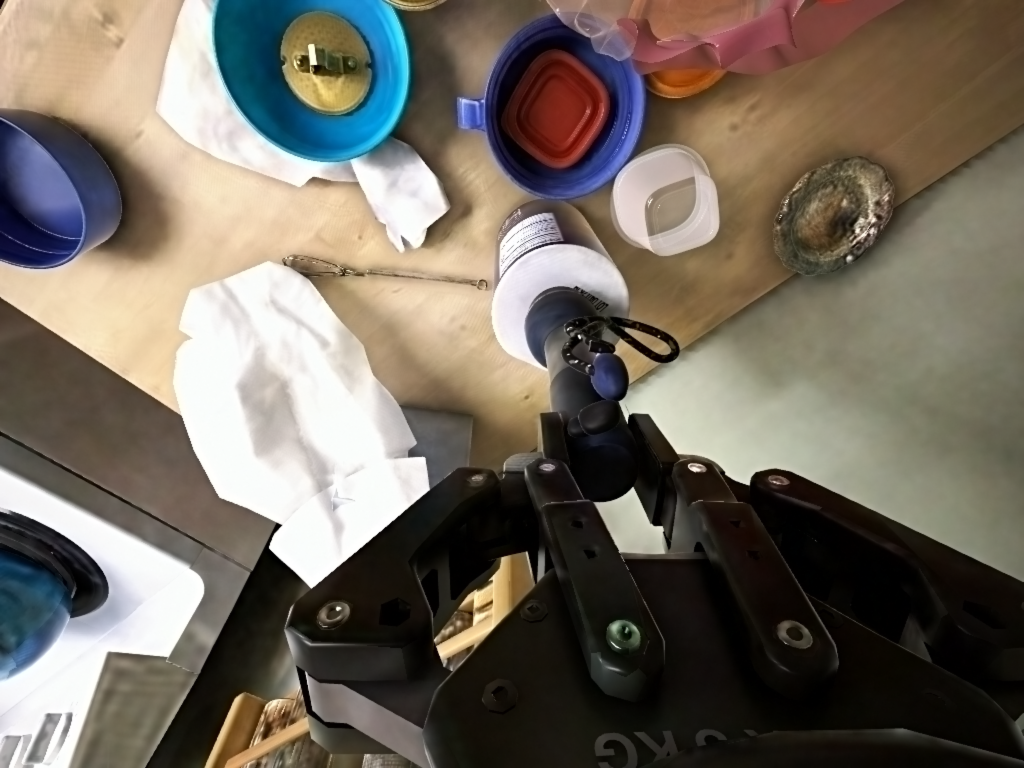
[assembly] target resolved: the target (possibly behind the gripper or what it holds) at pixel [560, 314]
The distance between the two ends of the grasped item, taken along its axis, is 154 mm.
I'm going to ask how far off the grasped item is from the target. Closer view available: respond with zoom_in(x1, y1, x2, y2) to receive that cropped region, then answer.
zoom_in(410, 170, 790, 550)
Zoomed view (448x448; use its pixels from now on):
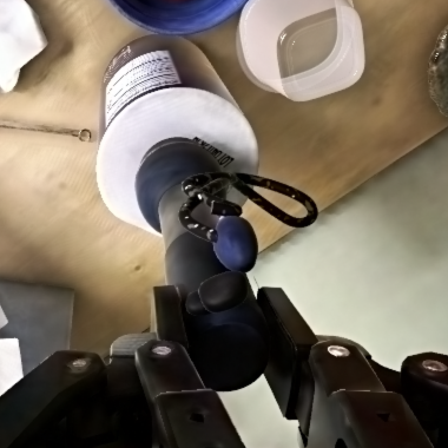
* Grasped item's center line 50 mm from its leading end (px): (186, 210)
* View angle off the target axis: 24 deg
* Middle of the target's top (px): (177, 170)

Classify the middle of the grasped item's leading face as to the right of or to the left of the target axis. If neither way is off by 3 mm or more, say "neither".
neither

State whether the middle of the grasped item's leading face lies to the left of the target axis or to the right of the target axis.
Left

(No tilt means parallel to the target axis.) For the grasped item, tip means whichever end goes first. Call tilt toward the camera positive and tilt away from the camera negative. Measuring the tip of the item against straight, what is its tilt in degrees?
-5°

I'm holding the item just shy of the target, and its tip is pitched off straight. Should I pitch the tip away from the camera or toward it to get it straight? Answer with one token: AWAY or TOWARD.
TOWARD
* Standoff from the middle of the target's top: 6 mm
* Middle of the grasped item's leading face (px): (176, 173)
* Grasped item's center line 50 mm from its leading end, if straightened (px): (188, 220)
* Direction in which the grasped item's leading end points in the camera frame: [0.00, -0.45, 0.89]
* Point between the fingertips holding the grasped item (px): (212, 316)
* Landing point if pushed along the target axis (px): (174, 169)
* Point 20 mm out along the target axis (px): (182, 186)
